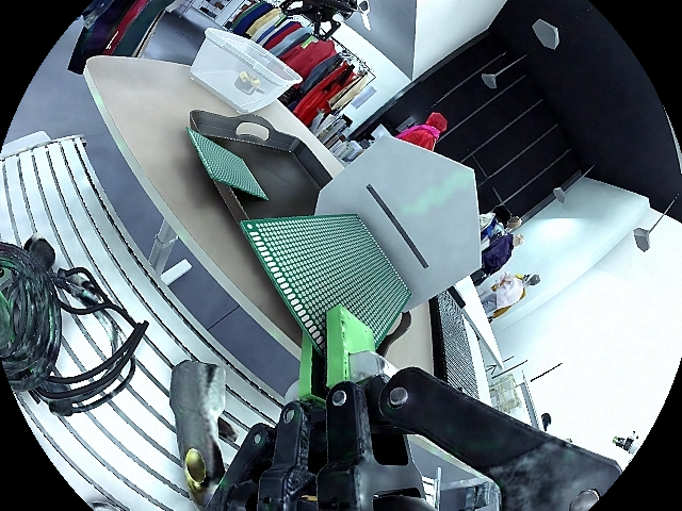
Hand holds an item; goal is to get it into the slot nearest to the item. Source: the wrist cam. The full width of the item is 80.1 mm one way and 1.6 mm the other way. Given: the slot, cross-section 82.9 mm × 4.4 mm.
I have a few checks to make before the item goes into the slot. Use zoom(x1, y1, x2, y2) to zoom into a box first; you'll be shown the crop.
zoom(230, 100, 500, 370)
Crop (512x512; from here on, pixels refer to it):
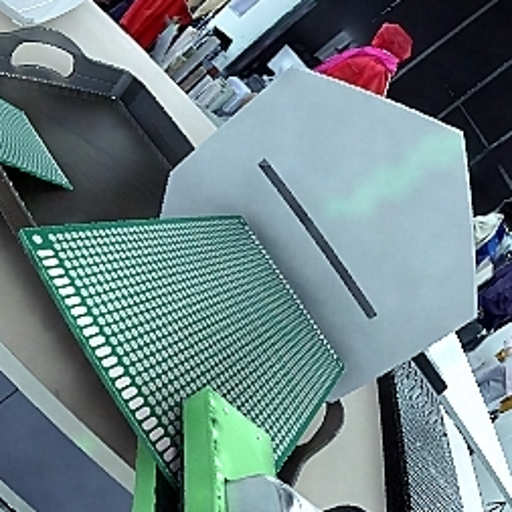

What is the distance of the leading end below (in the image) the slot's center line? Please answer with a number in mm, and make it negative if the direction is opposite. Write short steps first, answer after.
Leading end at (292, 291), slot at (318, 237)
Gap along the axis ≈ 6.5 mm
Pushed straight in, it lands at (295, 287)
Its miss has a component of 51.7 px down in the image
Scale that way ≈ 2.28 px/mm
Offset = 51.7 / 2.28 = 22.7 mm
Answer: 22.7

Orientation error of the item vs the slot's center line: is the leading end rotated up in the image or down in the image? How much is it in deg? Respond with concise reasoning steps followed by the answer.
Leading end at (292, 291)
50 mm back along its center line: (247, 316)
If it were straight, that would be at (255, 323)
The difference has a component of 6.1 px up in the image
At about 2.92 px/mm, that's 6.1 / 2.92 = 2.1 mm
Its rear end leans asin(2.1 / 50) = 2° that way, so its leading end points down in the image
Answer: 2° down

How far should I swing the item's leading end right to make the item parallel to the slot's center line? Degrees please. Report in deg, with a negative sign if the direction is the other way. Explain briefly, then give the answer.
Leading end at (292, 291)
50 mm back along its center line: (247, 316)
If it were straight, that would be at (255, 323)
The difference has a component of 8.9 px left
At about 2.91 px/mm, that's 8.9 / 2.91 = 3.1 mm
Its rear end leans asin(3.1 / 50) = 4° that way, so its leading end points right
Answer: -4

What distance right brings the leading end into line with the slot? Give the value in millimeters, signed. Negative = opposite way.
9.0

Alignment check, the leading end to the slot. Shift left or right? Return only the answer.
right
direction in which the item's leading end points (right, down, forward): [0.46, -0.17, 0.87]
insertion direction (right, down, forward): [0.40, -0.22, 0.89]
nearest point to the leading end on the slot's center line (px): (315, 239)
